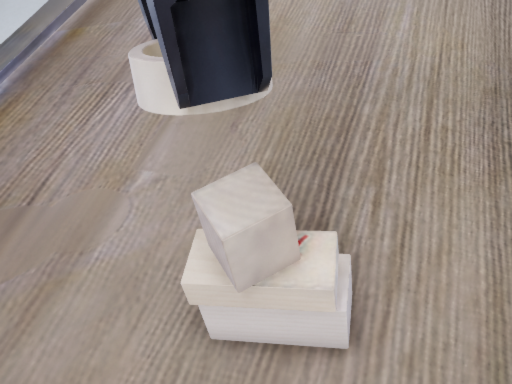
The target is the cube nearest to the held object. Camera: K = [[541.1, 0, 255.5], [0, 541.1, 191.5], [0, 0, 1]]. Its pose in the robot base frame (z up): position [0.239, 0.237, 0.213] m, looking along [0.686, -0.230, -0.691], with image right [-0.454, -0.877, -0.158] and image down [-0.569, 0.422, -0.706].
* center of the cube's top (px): (240, 197)
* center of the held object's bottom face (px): (205, 93)
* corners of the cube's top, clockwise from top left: (188, 191), (256, 159), (294, 204), (221, 241)
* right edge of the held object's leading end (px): (273, 83)
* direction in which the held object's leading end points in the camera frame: [0.10, 0.89, 0.44]
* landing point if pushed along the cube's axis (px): (233, 197)
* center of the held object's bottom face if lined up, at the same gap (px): (213, 93)

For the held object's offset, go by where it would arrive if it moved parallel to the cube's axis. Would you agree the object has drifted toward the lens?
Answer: No

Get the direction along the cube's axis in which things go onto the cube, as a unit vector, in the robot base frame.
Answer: [0.00, 0.00, -1.00]

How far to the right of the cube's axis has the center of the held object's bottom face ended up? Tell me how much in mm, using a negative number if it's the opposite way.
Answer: -2.2

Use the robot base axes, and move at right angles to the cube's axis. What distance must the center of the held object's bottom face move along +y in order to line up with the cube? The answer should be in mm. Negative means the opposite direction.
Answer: -1.8

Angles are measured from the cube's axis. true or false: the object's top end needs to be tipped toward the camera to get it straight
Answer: true

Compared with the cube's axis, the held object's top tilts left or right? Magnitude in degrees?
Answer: right, 7 deg

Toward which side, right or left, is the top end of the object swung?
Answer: right

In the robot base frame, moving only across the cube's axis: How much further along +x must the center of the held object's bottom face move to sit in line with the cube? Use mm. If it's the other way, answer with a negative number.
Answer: -1.6

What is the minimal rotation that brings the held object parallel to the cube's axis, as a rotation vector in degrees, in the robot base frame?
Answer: [-11, -14, 0]
